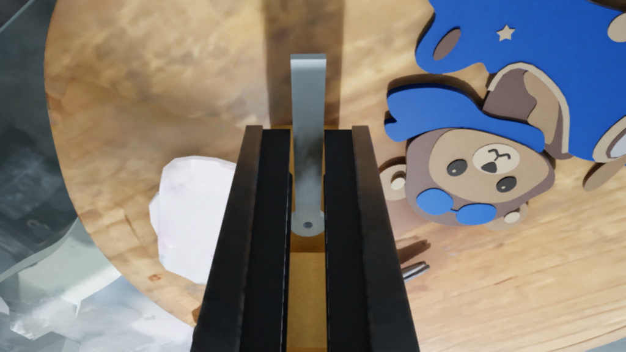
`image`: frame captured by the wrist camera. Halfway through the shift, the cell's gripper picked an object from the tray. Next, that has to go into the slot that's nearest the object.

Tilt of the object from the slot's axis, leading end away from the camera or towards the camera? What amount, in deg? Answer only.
away, 1.5°
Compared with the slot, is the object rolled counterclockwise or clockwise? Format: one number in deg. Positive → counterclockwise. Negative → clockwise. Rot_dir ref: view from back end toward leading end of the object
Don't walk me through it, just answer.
+1.9
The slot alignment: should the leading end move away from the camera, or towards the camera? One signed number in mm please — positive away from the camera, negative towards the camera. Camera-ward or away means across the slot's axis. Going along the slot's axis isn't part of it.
+2.0
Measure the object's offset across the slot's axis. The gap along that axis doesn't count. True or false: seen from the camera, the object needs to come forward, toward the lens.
False
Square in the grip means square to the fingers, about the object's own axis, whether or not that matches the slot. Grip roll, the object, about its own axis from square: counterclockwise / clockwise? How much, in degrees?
counterclockwise, 2.0°
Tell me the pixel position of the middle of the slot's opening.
(306, 243)
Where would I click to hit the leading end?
(307, 233)
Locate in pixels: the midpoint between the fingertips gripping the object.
(307, 161)
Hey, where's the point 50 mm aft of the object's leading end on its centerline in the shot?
(308, 111)
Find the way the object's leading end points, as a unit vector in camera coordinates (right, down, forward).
[-0.01, 0.71, 0.70]
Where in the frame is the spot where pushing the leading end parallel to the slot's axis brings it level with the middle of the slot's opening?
(307, 247)
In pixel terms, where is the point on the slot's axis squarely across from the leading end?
(307, 229)
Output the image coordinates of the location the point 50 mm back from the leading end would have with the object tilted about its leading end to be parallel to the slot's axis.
(308, 108)
